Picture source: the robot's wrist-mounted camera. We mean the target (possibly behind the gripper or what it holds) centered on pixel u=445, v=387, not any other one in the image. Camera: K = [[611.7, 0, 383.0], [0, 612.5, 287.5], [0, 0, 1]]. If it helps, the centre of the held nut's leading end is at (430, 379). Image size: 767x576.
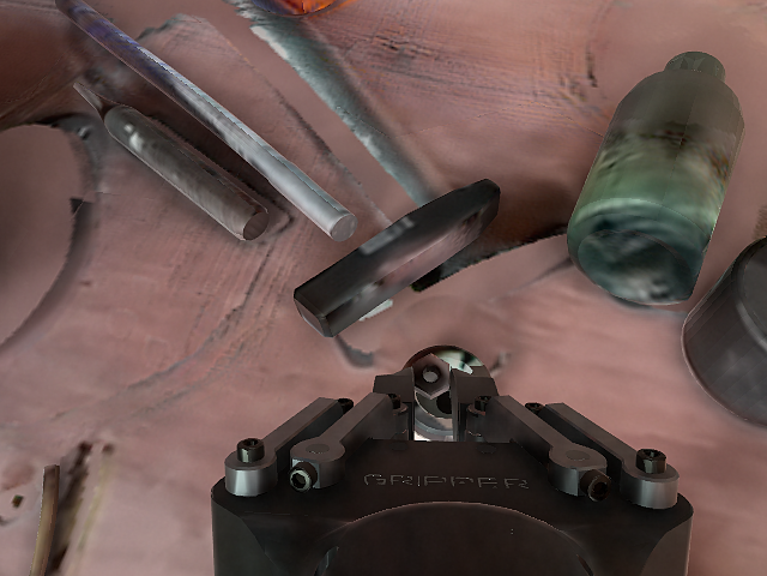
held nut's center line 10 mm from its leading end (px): (431, 373)
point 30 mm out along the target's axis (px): (450, 354)
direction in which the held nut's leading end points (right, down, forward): [0.04, 0.36, 0.93]
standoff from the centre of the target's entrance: 6 mm
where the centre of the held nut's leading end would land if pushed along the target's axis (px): (429, 385)

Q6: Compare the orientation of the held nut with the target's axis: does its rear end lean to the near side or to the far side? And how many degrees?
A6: near side, 10°
